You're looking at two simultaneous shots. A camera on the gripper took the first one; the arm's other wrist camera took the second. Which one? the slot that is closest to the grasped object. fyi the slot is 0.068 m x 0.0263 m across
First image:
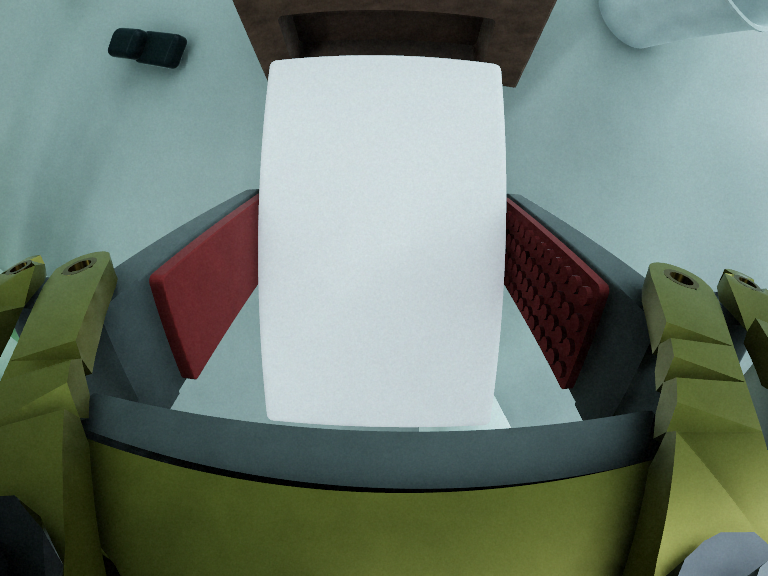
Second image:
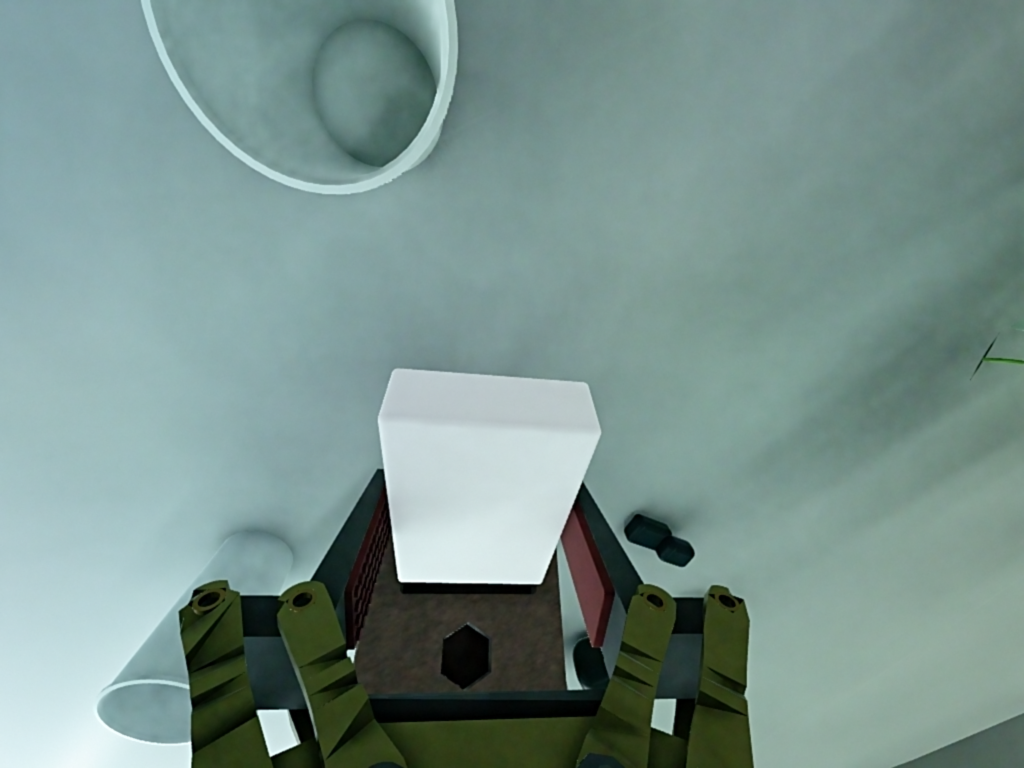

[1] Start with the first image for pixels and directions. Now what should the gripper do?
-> Tilt the grasped object's tail end 15° towards the camera, pivoting on its leading end. Then guide it straight in.
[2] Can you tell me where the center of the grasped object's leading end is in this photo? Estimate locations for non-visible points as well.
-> (385, 72)
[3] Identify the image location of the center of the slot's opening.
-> (386, 39)
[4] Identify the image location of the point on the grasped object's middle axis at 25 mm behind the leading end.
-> (383, 146)
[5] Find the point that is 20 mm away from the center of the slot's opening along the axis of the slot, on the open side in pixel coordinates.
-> (384, 81)
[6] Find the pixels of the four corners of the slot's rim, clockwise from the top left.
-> (276, 16), (497, 19), (479, 71), (293, 68)
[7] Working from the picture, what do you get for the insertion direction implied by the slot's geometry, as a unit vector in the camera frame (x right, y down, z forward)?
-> [0.03, -0.99, 0.14]
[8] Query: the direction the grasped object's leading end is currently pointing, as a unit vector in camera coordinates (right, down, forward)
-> [0.02, -0.99, -0.12]
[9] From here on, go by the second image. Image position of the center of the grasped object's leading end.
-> (472, 558)
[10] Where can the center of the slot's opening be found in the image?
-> (470, 565)
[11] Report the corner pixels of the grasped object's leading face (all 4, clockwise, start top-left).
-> (406, 532), (537, 536), (541, 585), (397, 583)
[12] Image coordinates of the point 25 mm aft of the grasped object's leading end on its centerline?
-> (475, 531)
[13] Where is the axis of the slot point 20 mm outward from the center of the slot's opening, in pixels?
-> (473, 557)
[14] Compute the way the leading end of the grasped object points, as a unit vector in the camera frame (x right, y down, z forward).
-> [-0.13, 0.76, 0.64]
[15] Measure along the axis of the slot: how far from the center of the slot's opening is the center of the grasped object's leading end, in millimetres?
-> 15.6 mm
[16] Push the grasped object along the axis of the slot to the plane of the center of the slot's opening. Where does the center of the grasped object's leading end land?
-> (470, 564)
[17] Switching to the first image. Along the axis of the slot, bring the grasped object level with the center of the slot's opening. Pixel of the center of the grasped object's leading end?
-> (386, 40)
